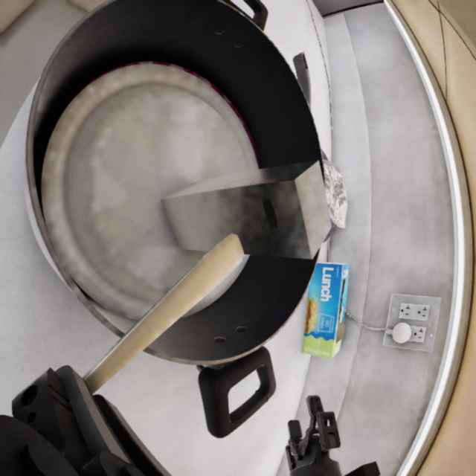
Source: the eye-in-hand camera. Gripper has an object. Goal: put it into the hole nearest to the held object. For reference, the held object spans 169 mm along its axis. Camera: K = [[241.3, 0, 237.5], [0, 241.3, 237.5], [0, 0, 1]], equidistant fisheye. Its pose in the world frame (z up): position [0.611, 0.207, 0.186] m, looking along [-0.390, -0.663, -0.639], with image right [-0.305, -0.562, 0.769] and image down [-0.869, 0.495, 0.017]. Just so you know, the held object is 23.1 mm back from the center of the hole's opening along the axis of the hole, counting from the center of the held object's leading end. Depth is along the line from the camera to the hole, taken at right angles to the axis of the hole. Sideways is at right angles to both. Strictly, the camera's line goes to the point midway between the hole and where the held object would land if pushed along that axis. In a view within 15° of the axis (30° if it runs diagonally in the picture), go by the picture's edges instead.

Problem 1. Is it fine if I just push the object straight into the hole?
No. Shift the object 5.7 mm towards the camera. Then guide it straight in.
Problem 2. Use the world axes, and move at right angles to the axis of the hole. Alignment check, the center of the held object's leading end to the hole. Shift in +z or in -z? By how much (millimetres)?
+z, 4.5 mm
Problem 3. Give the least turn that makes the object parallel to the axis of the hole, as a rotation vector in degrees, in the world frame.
[0, 0, -1]
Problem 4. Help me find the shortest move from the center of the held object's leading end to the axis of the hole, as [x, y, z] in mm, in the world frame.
[3.6, 0.0, 4.5]
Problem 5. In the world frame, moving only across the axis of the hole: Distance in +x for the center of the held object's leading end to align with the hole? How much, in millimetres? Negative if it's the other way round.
3.6
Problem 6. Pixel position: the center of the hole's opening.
(270, 214)
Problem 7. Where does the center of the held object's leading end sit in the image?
(239, 244)
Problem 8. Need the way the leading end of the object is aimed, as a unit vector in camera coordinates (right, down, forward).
[0.55, -0.50, 0.66]
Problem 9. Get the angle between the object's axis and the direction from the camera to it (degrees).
49°
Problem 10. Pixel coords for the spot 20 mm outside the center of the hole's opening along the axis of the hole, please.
(249, 234)
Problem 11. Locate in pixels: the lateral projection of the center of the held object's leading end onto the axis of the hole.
(245, 238)
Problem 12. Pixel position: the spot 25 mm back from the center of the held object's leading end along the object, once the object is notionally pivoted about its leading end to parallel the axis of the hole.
(203, 278)
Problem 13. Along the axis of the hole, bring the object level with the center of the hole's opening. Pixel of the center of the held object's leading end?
(265, 221)
